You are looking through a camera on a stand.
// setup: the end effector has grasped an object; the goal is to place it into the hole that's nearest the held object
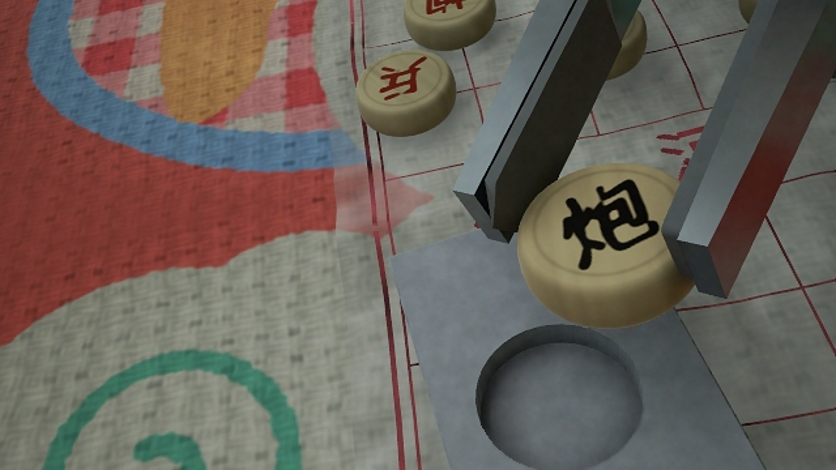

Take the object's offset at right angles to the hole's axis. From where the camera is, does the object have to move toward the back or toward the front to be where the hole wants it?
front
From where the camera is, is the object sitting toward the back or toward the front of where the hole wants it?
back
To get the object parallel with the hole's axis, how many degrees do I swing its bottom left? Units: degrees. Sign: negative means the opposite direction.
7
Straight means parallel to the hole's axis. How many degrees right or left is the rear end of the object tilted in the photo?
7° left.
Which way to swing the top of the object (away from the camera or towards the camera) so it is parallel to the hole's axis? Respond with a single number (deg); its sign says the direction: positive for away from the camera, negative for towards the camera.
-5
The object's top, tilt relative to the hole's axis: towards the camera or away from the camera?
away
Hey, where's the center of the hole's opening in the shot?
x=558, y=393
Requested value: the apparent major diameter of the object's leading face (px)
173
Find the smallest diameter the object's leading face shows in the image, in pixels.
126
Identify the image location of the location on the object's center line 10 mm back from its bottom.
x=605, y=223
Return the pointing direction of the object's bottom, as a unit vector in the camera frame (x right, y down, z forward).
[0.29, 0.68, 0.67]
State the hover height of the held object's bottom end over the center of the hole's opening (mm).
26
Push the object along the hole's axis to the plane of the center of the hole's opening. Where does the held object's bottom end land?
x=616, y=352
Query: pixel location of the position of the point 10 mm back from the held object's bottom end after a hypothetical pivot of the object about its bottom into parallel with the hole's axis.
x=614, y=226
